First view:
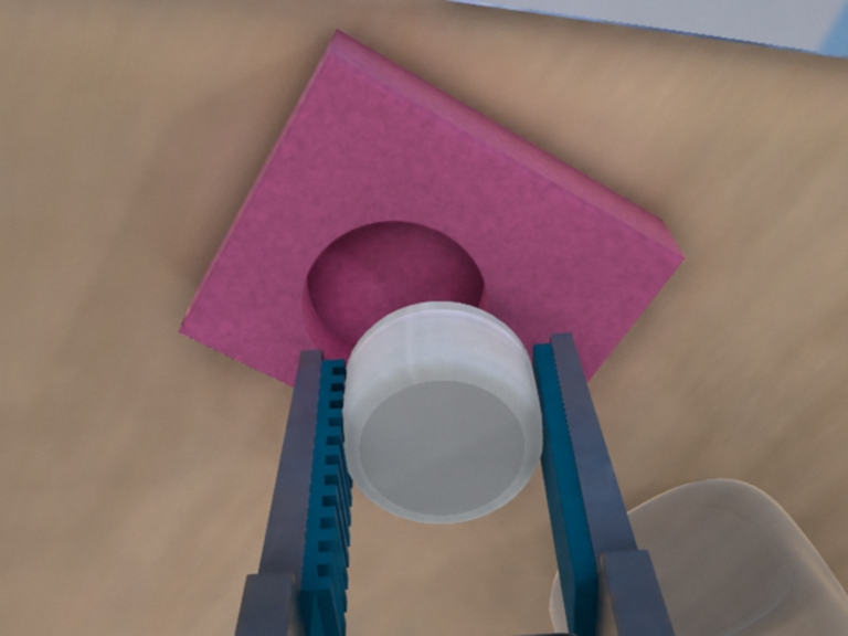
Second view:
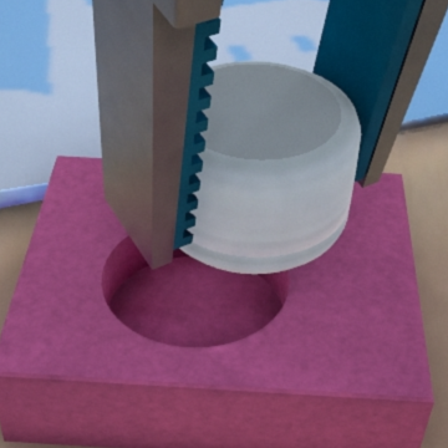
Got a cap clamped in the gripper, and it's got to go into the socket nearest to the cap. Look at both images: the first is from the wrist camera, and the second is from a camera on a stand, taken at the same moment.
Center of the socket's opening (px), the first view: (394, 307)
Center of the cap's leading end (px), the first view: (438, 376)
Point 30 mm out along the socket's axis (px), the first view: (392, 392)
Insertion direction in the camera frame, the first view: [-0.01, -0.47, 0.88]
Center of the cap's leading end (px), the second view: (250, 215)
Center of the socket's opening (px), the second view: (195, 276)
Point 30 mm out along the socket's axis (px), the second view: (196, 144)
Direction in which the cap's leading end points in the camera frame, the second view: [-0.02, 0.70, 0.71]
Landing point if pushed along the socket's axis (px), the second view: (246, 282)
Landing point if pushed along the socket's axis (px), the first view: (436, 332)
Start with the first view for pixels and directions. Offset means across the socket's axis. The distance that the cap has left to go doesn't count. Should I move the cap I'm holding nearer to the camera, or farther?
I should move it nearer.
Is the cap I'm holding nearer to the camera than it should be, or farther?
It's farther than it should be.
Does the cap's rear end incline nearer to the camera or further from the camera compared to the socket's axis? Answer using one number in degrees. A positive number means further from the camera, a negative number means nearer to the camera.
1
